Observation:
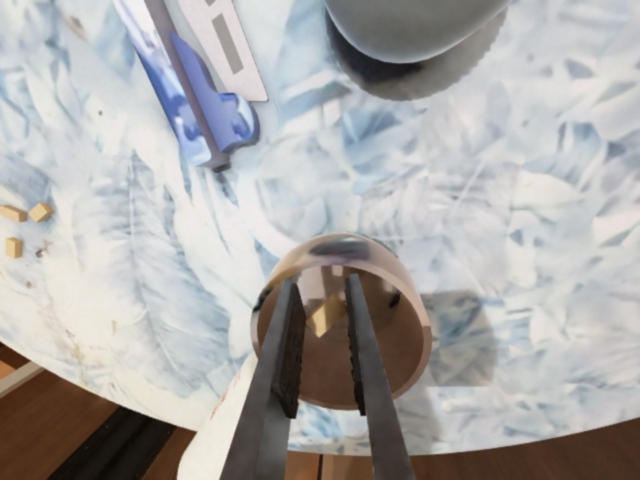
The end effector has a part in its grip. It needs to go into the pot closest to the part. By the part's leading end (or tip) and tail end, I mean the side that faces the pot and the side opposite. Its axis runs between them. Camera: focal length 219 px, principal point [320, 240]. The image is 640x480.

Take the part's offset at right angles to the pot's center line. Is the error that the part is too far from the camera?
No

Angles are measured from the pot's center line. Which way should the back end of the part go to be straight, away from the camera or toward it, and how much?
Away from the camera, 11 degrees.

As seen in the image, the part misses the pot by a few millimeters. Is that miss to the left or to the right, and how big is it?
To the left, 6.6 mm
